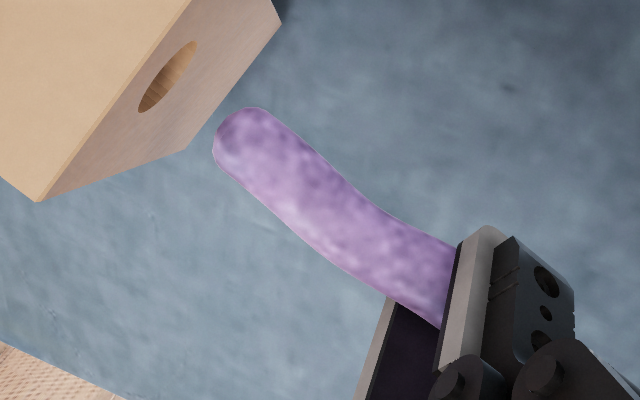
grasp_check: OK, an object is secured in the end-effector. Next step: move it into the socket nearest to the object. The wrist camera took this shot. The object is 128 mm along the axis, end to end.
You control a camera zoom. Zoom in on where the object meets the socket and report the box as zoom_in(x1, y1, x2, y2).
zoom_in(80, 0, 450, 370)
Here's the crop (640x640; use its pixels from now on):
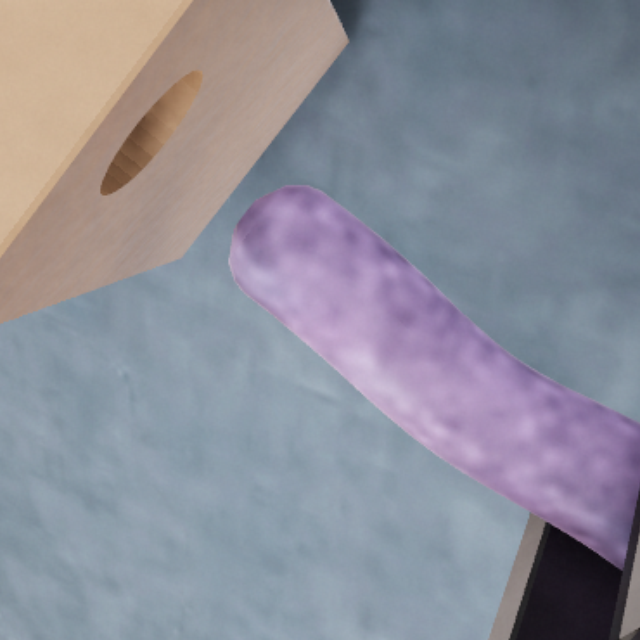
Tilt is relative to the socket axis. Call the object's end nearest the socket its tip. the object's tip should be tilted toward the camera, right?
no
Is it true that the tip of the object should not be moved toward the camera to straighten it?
Yes
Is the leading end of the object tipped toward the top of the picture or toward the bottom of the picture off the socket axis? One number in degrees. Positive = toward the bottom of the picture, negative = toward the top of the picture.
-1
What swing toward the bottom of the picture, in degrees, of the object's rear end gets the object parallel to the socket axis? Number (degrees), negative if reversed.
-1
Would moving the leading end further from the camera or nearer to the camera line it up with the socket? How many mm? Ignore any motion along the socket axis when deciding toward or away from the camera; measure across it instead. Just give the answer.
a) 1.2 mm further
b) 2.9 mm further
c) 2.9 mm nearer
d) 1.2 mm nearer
c
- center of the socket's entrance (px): (152, 133)
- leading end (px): (247, 210)
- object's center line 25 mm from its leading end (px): (413, 347)
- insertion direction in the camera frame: [-0.78, -0.62, -0.10]
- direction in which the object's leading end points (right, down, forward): [-0.76, -0.63, -0.18]
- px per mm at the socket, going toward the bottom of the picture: 9.1
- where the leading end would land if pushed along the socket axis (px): (156, 137)
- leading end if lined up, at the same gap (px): (245, 208)
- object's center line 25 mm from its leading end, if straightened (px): (417, 346)
